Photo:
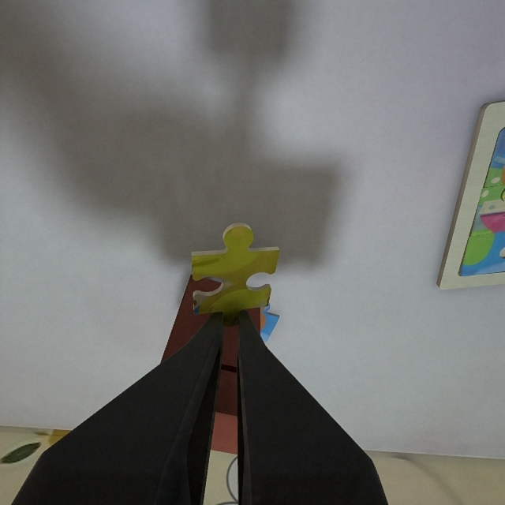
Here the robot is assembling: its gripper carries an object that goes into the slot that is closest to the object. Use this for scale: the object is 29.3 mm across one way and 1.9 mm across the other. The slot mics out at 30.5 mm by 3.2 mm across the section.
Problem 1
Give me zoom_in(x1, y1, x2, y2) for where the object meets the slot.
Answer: zoom_in(70, 210, 340, 480)
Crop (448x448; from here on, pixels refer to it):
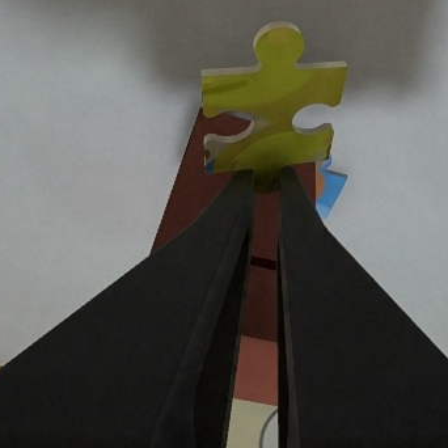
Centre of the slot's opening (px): (243, 258)
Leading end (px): (265, 190)
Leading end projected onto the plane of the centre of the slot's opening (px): (233, 267)
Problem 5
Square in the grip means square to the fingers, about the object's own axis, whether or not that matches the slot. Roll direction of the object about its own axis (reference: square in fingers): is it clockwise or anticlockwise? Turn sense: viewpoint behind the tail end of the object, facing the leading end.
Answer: Anticlockwise
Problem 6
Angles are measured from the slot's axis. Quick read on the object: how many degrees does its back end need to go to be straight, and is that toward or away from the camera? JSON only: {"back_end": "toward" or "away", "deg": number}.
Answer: {"back_end": "away", "deg": 9}
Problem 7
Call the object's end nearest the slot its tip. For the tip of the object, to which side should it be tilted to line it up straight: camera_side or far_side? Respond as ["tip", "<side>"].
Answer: ["tip", "camera_side"]
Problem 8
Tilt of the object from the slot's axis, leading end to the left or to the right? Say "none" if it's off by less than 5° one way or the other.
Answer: Right
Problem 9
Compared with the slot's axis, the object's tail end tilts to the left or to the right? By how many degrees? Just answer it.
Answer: 11° left
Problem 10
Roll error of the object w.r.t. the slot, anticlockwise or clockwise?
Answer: Anticlockwise
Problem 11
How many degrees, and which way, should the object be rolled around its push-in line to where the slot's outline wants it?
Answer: 16° clockwise.
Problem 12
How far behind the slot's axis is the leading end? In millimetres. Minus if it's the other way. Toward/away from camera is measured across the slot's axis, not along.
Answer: -4.2
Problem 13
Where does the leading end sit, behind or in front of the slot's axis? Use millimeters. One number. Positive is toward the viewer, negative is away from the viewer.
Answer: 4.2
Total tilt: 14°
